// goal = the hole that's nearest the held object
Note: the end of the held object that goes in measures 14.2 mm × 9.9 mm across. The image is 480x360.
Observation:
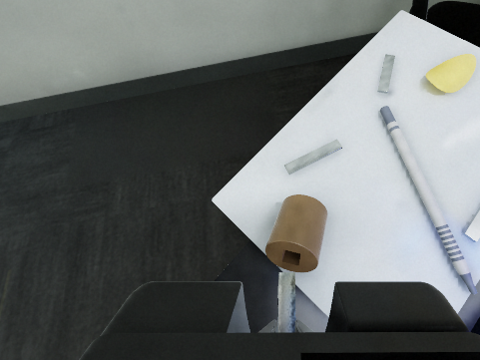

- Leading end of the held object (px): (286,276)
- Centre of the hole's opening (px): (291,257)
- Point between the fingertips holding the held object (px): (285,327)
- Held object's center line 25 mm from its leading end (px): (286,321)
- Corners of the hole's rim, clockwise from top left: (283,249), (300,253), (298,266), (282,261)
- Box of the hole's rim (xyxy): [282, 249, 300, 266]
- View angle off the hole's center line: 61°
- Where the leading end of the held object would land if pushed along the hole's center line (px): (292,256)
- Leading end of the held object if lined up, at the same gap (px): (285,278)
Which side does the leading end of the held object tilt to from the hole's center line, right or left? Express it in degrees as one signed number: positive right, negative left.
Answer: -15
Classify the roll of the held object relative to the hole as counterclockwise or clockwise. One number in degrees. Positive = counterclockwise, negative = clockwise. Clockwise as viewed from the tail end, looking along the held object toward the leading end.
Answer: 0
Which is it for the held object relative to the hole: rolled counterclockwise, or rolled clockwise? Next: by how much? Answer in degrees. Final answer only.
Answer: 0°
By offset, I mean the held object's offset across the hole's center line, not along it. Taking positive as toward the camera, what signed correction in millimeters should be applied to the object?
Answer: -3 mm
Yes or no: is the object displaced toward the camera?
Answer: Yes
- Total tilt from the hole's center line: 15°
